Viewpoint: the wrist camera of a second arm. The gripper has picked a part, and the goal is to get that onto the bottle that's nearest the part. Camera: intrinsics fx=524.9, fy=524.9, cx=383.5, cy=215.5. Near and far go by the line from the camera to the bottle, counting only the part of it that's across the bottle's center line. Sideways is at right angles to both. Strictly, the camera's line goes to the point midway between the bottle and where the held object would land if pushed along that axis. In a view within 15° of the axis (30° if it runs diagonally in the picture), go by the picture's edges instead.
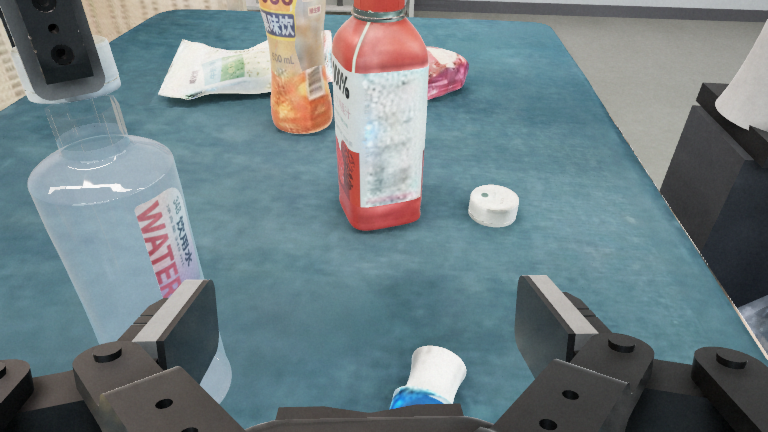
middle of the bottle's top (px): (81, 106)
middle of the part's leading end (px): (76, 91)
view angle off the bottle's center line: 69°
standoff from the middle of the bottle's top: 5.9 mm
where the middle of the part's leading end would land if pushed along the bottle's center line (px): (81, 106)
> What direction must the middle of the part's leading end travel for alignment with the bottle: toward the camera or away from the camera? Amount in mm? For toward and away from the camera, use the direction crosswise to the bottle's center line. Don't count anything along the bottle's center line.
toward, 0.3 mm
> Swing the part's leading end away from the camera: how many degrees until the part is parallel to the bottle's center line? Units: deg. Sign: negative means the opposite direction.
7
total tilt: 7°
